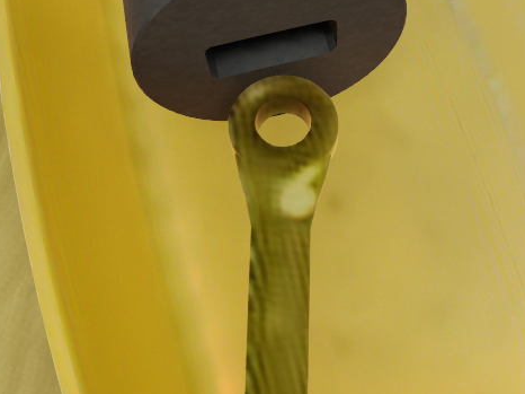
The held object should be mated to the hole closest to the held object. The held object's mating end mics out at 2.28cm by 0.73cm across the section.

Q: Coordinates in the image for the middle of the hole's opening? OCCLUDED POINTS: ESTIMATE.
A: (272, 49)
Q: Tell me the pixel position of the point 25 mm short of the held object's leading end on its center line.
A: (282, 189)
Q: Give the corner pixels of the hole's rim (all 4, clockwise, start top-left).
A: (203, 48), (337, 18), (336, 51), (212, 80)
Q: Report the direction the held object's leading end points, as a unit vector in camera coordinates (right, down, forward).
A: [0.01, -0.91, 0.40]
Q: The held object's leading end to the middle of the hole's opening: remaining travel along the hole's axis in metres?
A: 0.0041 m
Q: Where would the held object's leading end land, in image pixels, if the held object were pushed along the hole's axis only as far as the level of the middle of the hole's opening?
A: (280, 65)
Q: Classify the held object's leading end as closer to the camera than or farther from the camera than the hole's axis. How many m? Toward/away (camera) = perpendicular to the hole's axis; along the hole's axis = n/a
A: 0.0069 m farther
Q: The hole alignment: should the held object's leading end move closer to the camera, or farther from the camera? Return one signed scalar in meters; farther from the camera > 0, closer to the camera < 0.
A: -0.0069
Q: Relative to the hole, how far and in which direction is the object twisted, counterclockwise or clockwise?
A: It's twisted 2° clockwise.
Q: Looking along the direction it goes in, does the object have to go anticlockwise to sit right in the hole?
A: Yes
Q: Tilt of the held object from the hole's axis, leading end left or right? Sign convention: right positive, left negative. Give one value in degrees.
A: 14
